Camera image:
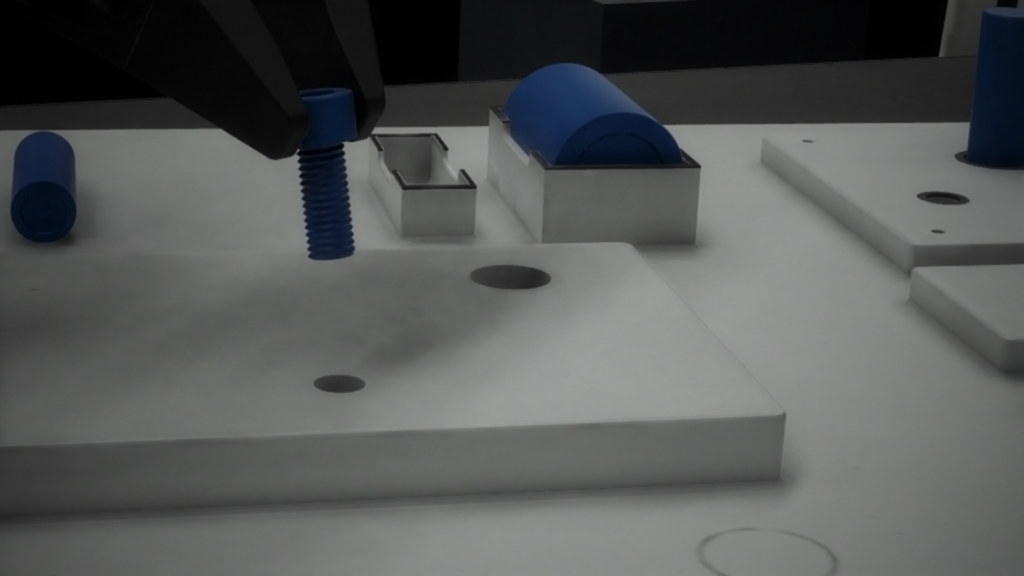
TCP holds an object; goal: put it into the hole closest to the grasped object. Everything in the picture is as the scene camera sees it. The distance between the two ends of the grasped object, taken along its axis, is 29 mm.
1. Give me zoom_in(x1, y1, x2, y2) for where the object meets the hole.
zoom_in(180, 80, 560, 460)
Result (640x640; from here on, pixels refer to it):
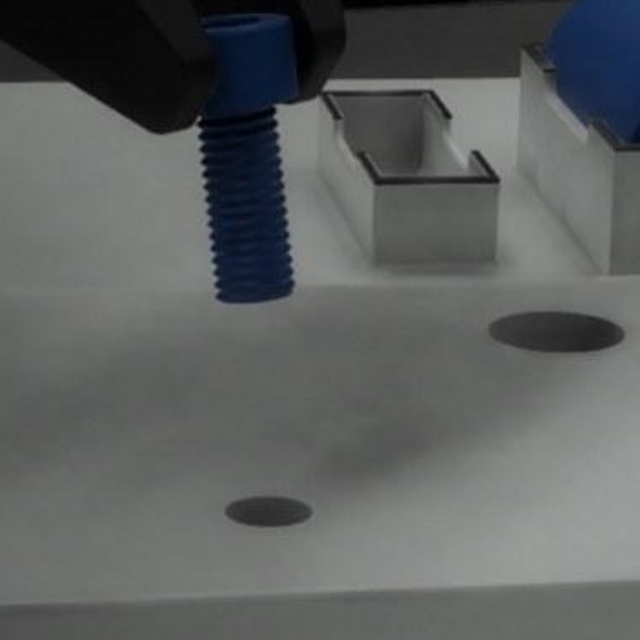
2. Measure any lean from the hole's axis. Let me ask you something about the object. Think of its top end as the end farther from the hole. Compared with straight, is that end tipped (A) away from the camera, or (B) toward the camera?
A
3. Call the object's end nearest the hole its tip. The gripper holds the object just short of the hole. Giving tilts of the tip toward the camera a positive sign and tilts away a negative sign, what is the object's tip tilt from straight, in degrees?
+4.6°
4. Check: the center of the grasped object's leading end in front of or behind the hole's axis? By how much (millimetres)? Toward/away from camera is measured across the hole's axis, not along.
behind, 3.9 mm
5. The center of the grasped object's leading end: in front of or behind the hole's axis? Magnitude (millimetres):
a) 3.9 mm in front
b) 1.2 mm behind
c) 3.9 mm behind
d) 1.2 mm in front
c
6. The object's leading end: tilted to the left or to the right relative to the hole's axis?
right
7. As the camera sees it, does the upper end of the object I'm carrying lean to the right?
No
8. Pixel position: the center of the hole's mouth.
(268, 510)
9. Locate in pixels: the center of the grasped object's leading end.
(255, 295)
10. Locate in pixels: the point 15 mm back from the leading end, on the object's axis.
(240, 153)
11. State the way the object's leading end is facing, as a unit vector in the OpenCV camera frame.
[0.08, 0.97, 0.24]
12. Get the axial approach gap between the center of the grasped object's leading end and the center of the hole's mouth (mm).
22.2 mm
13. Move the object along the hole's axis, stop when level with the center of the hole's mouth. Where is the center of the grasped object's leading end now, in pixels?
(252, 497)
